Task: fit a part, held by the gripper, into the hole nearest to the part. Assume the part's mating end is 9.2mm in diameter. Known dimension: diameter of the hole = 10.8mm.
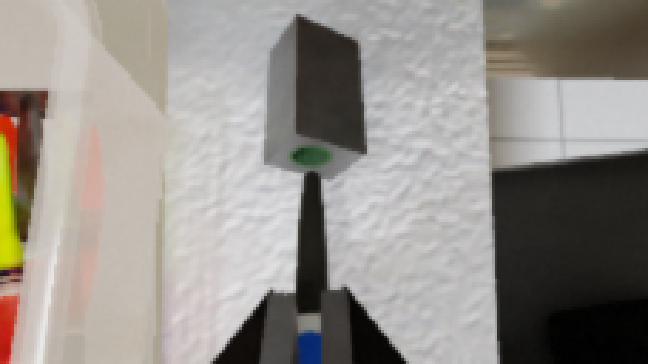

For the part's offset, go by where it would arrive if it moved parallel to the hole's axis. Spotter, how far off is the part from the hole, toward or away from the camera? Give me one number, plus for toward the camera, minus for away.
-3 mm
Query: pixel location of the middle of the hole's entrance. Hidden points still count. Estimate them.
(310, 156)
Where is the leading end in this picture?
(312, 173)
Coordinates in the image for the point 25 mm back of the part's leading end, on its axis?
(312, 252)
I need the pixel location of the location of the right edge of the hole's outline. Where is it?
(328, 156)
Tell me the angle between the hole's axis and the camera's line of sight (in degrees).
60
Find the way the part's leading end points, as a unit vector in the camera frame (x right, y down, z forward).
[-0.04, -0.88, 0.47]
